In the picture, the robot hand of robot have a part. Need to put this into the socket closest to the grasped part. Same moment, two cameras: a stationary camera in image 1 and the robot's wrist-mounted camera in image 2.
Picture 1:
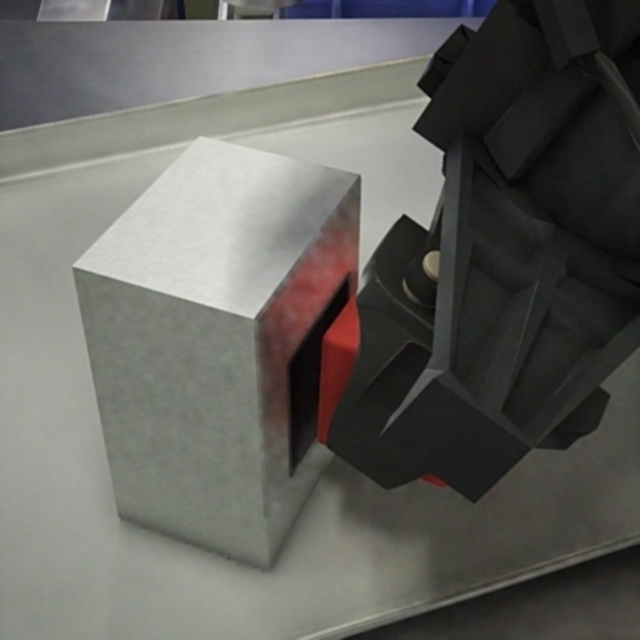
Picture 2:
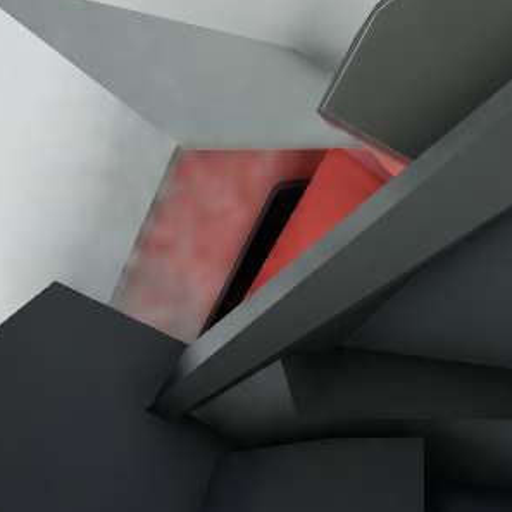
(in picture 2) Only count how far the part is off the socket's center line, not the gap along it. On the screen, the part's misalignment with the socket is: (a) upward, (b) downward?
(a) upward

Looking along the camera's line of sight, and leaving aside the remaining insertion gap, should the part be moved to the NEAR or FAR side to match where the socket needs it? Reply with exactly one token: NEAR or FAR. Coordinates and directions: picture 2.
FAR

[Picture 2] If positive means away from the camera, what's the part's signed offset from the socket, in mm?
-4.5 mm

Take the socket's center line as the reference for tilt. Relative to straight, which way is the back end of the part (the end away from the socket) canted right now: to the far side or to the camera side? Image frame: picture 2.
Far side

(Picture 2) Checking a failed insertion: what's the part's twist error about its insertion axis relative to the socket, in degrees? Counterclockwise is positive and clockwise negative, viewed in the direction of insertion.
-2.3°

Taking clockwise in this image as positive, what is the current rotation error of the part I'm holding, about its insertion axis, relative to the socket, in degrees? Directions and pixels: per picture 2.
+2.3°

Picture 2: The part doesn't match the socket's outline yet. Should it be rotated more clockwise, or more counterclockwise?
It should be rotated more counterclockwise.
